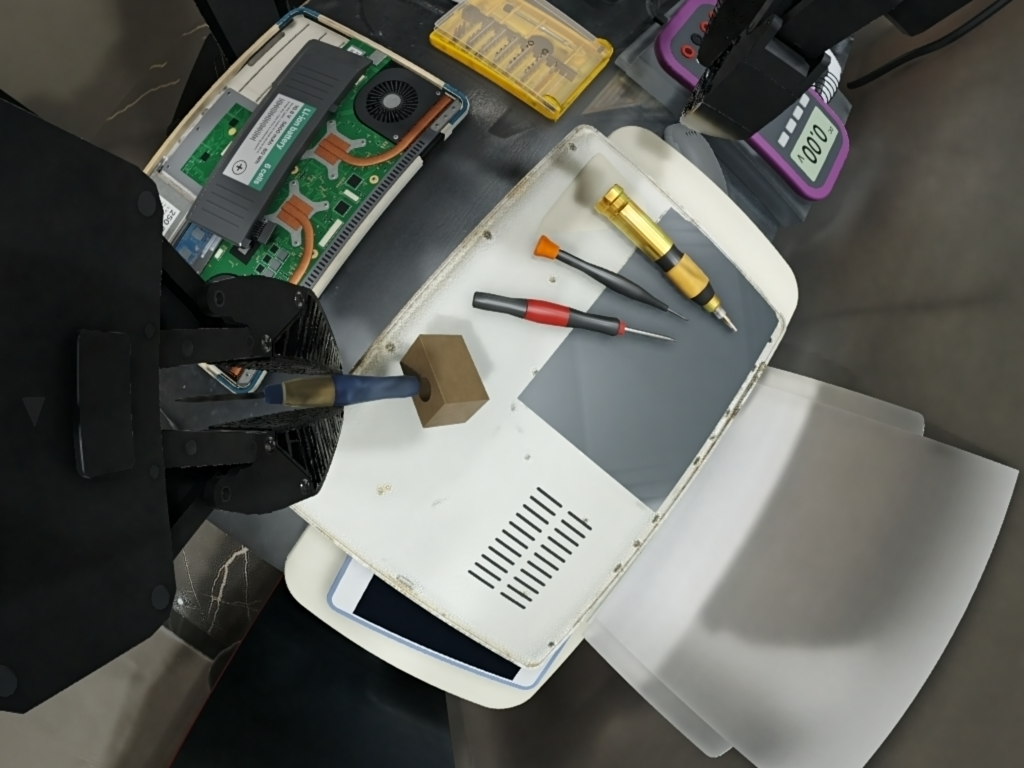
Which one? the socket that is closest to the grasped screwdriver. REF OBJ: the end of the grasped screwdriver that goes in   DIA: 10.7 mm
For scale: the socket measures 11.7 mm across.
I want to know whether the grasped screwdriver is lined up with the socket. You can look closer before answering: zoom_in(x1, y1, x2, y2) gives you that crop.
zoom_in(350, 330, 450, 430)
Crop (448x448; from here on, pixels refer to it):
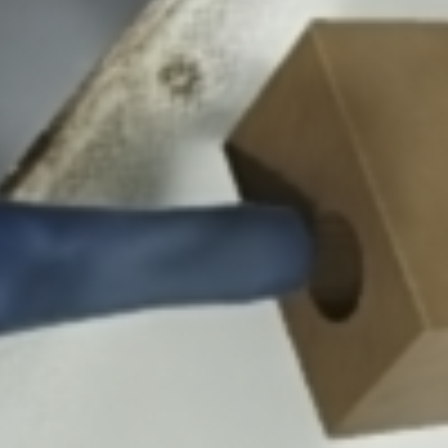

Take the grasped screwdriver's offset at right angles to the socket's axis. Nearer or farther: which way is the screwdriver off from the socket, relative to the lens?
Farther

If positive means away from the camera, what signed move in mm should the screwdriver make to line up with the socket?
-2.4 mm

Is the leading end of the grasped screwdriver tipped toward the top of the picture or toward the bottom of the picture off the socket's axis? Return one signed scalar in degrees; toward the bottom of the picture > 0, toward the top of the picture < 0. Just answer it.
0

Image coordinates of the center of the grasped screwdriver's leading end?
(304, 250)

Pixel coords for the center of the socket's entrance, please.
(333, 266)

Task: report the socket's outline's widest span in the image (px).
111

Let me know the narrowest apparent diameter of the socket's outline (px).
59

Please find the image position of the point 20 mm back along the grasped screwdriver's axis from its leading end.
(135, 260)

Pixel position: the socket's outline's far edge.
(304, 268)

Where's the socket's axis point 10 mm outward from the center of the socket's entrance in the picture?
(252, 272)

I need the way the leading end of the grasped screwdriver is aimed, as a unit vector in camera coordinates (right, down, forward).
[0.75, -0.05, 0.66]

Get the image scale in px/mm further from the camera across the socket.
5.0

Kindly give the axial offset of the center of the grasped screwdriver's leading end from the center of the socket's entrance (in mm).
2.0

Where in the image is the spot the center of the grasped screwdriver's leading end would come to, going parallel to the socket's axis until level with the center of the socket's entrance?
(320, 249)

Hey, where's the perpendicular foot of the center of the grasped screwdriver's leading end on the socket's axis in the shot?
(317, 268)
